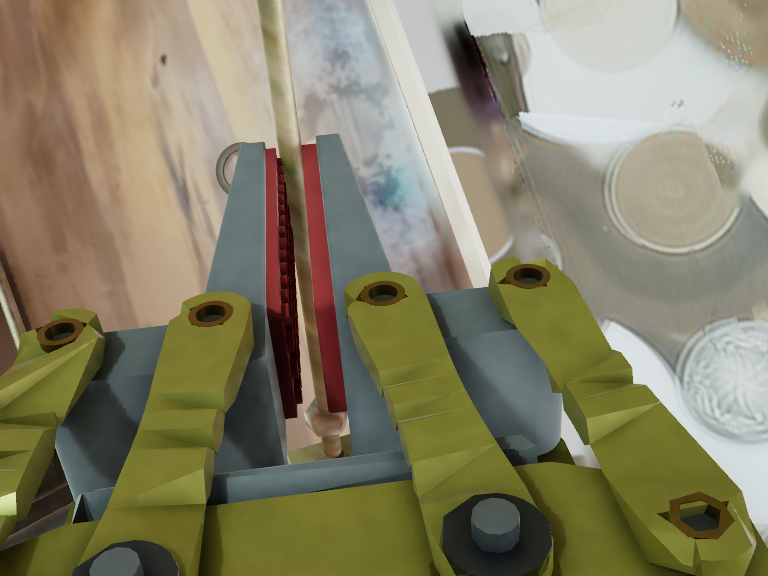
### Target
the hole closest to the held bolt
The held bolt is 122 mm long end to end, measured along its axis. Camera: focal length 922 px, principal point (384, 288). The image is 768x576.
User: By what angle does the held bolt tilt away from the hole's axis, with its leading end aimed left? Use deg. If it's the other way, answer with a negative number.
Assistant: 1
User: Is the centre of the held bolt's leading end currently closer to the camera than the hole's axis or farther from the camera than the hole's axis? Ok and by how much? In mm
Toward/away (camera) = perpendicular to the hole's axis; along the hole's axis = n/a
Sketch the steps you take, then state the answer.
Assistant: Leading end at (332, 451), hole at (333, 465)
Gap along the axis ≈ 1.4 mm
Pushed straight in, it lands at (333, 455)
Its miss has a component of 9.3 px farther from the camera
Scale that way ≈ 2.71 px/mm
Offset = 9.3 / 2.71 = 3.4 mm
Answer: 3.4 mm farther
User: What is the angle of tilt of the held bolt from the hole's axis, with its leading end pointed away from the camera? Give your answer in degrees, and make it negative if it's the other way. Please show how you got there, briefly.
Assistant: If it were straight, the held bolt would be seen about 49° from end-on
It's seen about 44° from end-on
Its tail end leans 49 - 44 = 5° closer to the camera, so its leading end points farther from the camera
Answer: 5
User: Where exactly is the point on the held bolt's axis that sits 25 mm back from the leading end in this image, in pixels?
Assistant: (322, 376)
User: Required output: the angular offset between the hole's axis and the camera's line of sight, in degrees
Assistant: 49
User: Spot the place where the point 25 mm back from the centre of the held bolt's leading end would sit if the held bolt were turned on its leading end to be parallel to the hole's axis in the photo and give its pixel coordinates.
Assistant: (319, 369)
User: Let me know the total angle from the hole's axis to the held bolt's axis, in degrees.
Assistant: 6
